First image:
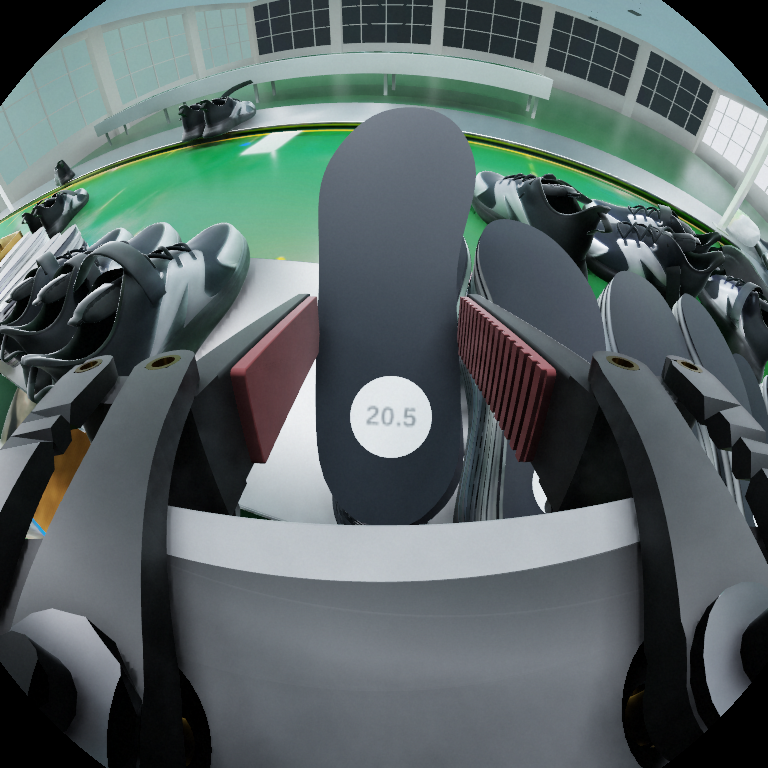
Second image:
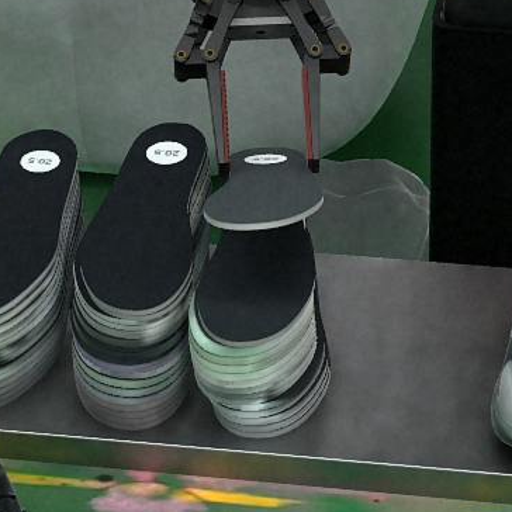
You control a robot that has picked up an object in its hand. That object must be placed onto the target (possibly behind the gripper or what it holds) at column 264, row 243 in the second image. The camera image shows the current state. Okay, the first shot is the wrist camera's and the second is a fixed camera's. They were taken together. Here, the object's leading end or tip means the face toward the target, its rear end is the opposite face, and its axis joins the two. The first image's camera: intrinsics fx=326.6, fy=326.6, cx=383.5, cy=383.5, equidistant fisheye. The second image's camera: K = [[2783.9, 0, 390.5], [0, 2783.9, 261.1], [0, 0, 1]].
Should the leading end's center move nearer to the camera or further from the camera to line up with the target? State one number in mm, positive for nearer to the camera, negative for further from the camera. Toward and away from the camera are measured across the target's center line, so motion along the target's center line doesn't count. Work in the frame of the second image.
5.3

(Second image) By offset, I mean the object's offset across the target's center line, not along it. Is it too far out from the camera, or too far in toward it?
Too far out from the camera, 5.3 mm.

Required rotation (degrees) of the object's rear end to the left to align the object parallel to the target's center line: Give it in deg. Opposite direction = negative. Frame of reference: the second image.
-1

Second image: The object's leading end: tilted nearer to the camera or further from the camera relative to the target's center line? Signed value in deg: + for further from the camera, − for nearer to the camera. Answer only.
-19

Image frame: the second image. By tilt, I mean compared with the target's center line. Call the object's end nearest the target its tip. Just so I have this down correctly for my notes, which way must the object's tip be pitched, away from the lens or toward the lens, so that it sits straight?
Away
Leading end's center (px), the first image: (387, 246)
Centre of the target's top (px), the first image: (398, 300)
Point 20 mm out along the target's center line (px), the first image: (399, 272)
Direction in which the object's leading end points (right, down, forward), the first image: [-0.01, 0.18, 0.98]
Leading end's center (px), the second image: (271, 189)
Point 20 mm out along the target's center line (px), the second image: (263, 218)
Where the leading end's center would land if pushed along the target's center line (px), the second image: (272, 239)
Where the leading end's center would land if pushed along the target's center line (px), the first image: (386, 307)

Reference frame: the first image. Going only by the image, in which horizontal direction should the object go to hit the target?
Rightward

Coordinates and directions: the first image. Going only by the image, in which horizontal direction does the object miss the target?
Leftward
